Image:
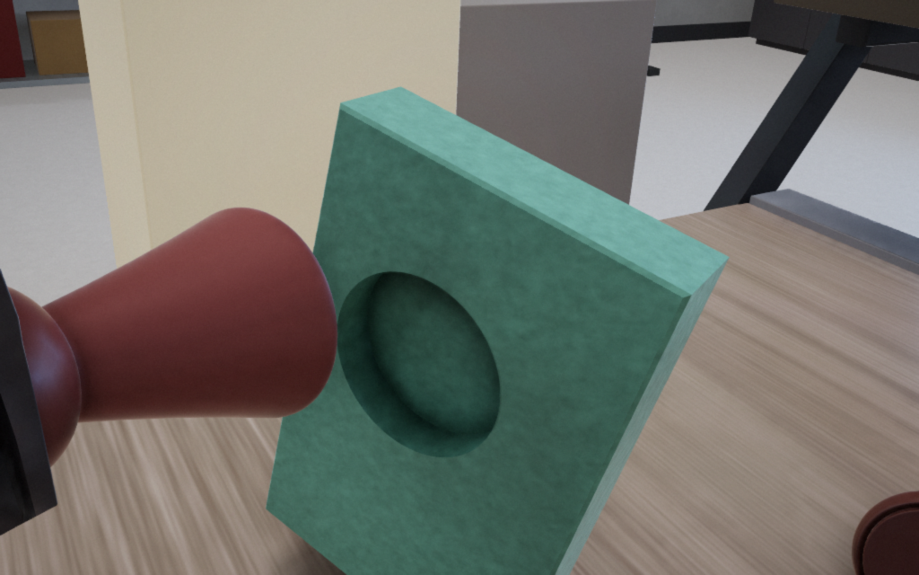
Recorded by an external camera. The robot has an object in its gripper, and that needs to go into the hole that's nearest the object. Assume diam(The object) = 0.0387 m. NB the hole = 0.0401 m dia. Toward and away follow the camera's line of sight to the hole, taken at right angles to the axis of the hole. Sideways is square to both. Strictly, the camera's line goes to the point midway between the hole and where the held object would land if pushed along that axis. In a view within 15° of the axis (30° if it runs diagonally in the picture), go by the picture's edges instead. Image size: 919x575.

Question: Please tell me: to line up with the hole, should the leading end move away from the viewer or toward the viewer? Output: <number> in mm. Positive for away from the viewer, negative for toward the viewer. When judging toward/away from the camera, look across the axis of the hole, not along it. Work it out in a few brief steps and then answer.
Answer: Leading end at (263, 311), hole at (413, 367)
Gap along the axis ≈ 21.4 mm
Pushed straight in, it lands at (340, 272)
Its miss has a component of 15.5 px away from the viewer
Scale that way ≈ 3.47 px/mm
Offset = 15.5 / 3.47 = 4.5 mm
=> -4.5

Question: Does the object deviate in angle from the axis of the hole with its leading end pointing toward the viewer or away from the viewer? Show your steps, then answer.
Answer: If it were straight, the object would be seen about 53° from end-on
It's seen about 49° from end-on
Its back end leans 53 - 49 = 4° toward the viewer, so its leading end points away from the viewer
=> Away

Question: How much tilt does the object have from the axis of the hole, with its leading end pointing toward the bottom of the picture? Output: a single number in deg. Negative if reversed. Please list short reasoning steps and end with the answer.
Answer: Leading end at (263, 311)
30 mm back along its center line: (119, 356)
If it were straight, that would be at (123, 380)
The difference has a component of 22.4 px toward the top of the picture
At about 6.46 px/mm, that's 22.4 / 6.46 = 3.5 mm
Its back end leans asin(3.5 / 30) = 7° that way, so its leading end points toward the bottom of the picture
=> +7

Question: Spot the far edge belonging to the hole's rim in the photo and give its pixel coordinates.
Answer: (355, 396)

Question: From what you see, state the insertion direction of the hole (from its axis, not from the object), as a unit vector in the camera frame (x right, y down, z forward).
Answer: [0.55, -0.34, 0.76]
